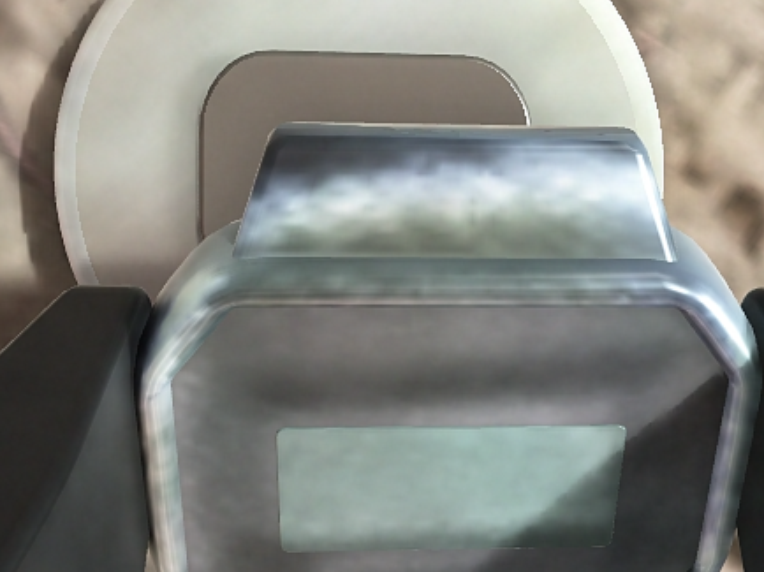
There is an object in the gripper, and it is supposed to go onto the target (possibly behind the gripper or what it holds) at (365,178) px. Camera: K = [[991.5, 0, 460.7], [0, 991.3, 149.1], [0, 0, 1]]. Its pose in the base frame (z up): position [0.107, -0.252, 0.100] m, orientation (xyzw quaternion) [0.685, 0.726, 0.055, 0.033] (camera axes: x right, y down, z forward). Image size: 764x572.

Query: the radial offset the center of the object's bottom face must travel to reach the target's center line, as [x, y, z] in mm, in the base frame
[-9.4, -7.4, 0.0]

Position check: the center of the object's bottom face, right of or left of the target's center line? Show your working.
Leading end at (445, 401), target at (365, 178)
Gap along the axis ≈ 28.6 mm
Pushed straight on, it lands at (441, 283)
Its miss has a component of 75.3 px right
Scale that way ≈ 11.01 px/mm
Offset = 75.3 / 11.01 = 6.8 mm
Final answer: Right

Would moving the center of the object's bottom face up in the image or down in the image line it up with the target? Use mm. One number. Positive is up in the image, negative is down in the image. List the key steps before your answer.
Leading end at (445, 401), target at (365, 178)
Gap along the axis ≈ 28.6 mm
Pushed straight on, it lands at (441, 283)
Its miss has a component of 105.5 px down in the image
Scale that way ≈ 10.79 px/mm
Offset = 105.5 / 10.79 = 9.8 mm
Final answer: 9.8

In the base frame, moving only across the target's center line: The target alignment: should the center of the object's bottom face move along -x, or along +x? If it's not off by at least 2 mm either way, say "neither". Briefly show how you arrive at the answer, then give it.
Move right ≈ -6.8 mm, along [-0.06, 1.00, 0.00]
Move down in the image ≈ -9.8 mm, along [1.00, 0.06, 0.00]
x: -6.8 × -0.06 + -9.8 × 1.0 = -9.4 mm
Final answer: -x

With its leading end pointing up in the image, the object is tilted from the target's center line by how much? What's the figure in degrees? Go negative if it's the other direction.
17

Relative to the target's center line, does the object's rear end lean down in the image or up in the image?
Down
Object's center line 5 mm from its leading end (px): (449, 455)
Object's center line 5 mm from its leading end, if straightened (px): (446, 433)
